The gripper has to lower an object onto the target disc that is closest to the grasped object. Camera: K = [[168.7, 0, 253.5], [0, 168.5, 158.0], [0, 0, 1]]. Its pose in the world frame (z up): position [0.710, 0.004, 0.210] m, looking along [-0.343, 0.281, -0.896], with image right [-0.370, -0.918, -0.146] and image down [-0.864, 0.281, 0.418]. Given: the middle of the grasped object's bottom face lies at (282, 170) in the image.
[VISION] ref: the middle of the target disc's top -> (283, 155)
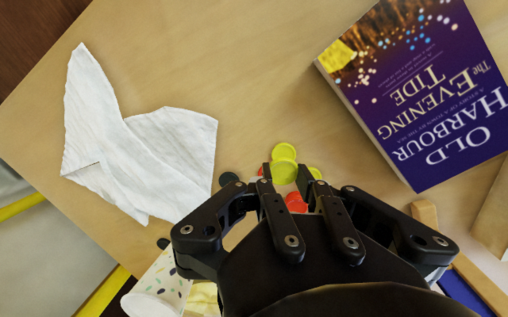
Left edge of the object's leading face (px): (266, 171)
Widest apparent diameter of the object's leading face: 32 px
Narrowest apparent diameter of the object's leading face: 25 px
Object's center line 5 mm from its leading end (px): (282, 173)
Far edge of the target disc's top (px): (283, 166)
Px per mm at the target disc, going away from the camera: 0.7
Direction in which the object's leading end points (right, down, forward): [0.02, -0.51, 0.86]
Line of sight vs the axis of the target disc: 24°
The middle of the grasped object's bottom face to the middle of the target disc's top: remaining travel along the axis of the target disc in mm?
Hard to tell from this far: roughly 39 to 63 mm. A closer look would help.
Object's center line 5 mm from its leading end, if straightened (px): (282, 172)
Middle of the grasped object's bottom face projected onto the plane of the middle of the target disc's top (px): (282, 151)
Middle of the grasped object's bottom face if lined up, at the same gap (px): (284, 175)
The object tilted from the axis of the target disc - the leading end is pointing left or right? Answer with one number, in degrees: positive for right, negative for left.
-6
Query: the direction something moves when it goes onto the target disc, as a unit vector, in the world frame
[0.00, 0.00, -1.00]
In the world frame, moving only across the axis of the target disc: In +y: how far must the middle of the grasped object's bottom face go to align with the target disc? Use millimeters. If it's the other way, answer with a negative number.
0
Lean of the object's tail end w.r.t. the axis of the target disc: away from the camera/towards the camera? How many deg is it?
Away, 6°
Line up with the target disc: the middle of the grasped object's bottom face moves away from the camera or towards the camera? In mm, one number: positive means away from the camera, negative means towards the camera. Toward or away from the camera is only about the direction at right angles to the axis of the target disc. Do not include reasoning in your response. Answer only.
6
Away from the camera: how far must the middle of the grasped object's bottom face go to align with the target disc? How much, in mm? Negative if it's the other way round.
6
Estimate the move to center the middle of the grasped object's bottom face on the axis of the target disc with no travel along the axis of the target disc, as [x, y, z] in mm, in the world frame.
[-6.1, -0.1, 0.0]
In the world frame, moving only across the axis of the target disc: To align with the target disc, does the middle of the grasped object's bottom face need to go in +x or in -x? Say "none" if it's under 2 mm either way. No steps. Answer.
-x
